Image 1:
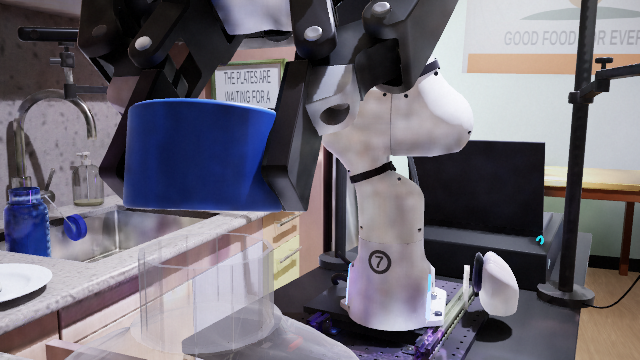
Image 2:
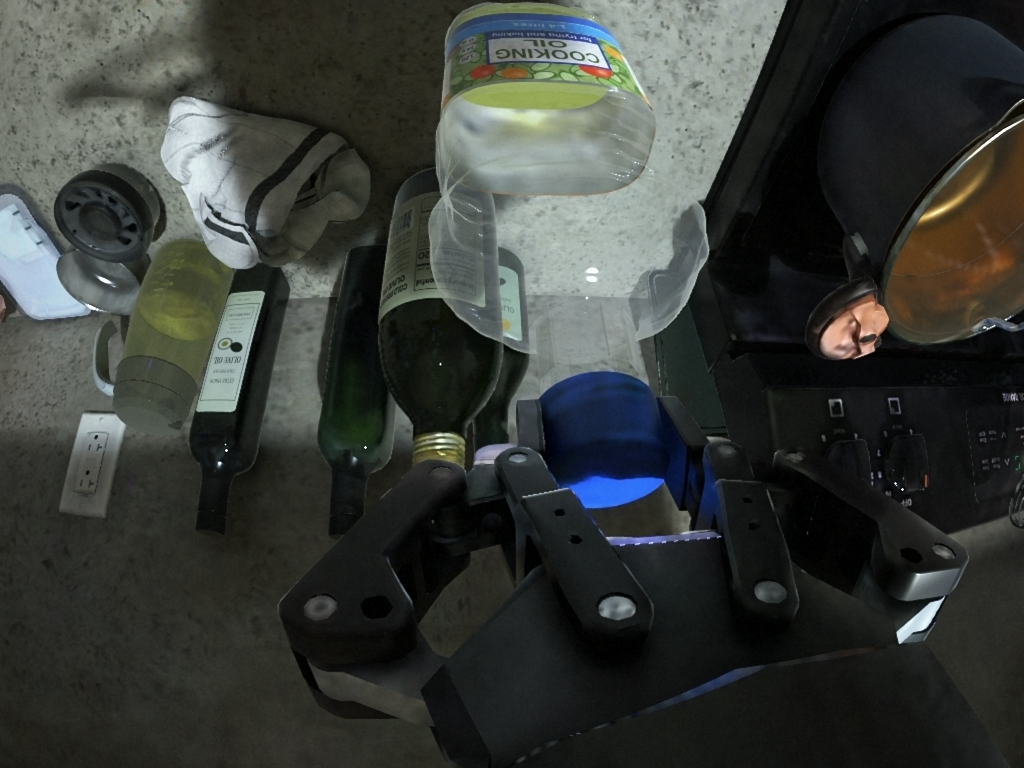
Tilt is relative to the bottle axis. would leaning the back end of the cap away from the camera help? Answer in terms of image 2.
yes
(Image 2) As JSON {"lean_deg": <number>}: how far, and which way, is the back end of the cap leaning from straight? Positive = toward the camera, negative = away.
{"lean_deg": 12}
